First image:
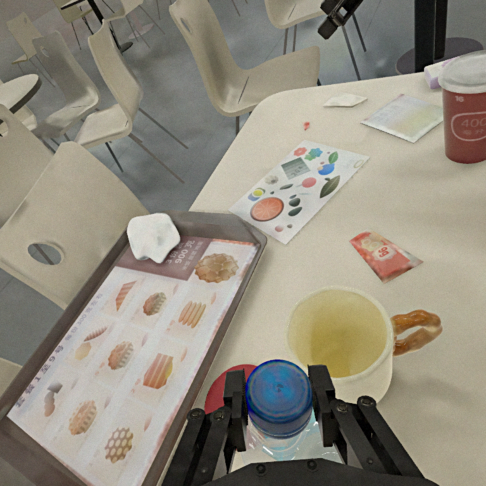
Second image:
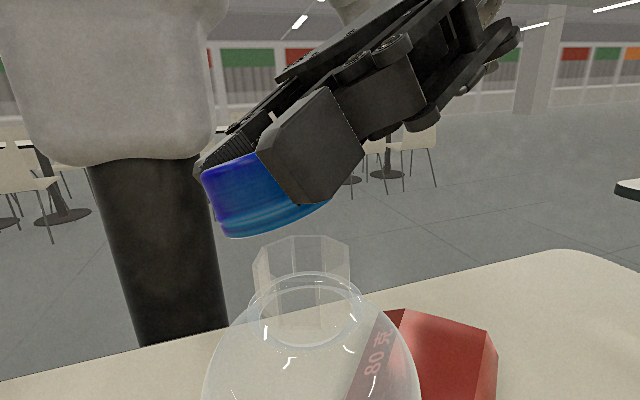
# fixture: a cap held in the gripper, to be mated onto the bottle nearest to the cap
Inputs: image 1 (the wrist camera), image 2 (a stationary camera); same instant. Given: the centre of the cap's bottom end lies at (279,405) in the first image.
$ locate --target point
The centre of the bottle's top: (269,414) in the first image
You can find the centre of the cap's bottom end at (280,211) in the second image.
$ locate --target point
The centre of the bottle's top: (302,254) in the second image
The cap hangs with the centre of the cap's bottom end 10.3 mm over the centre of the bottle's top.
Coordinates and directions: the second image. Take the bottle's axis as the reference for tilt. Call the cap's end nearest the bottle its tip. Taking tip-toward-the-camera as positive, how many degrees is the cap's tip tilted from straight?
6 degrees

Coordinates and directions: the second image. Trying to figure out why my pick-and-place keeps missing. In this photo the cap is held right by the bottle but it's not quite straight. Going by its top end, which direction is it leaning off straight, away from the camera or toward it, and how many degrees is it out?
Away from the camera, 6°

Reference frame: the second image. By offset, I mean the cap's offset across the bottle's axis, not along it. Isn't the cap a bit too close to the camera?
No

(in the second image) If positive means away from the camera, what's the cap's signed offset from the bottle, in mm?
+6 mm
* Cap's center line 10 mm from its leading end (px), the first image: (278,395)
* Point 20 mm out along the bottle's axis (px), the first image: (257,402)
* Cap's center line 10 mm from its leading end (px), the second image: (266,177)
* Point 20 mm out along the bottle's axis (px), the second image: (297,181)
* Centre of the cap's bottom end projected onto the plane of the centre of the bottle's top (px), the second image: (283,245)
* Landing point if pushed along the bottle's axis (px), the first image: (284,412)

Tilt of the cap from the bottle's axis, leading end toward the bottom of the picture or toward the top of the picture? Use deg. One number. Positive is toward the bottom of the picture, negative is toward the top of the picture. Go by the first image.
10

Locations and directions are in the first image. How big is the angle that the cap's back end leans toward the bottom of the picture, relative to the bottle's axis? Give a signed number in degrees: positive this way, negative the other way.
-10
